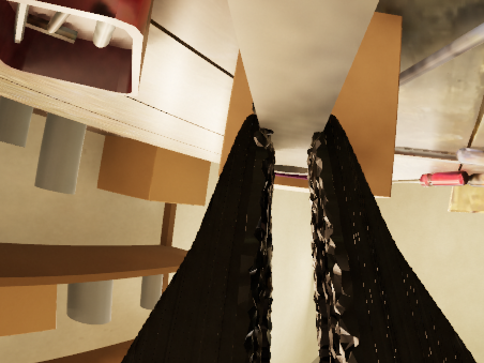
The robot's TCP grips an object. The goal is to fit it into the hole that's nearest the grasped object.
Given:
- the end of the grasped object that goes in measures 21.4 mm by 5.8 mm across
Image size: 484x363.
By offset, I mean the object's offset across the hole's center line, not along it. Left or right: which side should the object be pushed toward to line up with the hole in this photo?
right

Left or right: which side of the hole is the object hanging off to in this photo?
left

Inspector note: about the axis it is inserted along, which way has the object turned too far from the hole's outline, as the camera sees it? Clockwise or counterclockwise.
counterclockwise

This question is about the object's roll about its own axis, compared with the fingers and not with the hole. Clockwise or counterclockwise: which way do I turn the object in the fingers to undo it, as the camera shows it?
counterclockwise

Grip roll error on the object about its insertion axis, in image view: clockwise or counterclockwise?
clockwise

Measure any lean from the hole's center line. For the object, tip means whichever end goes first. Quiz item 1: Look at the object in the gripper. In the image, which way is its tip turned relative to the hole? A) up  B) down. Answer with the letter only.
B
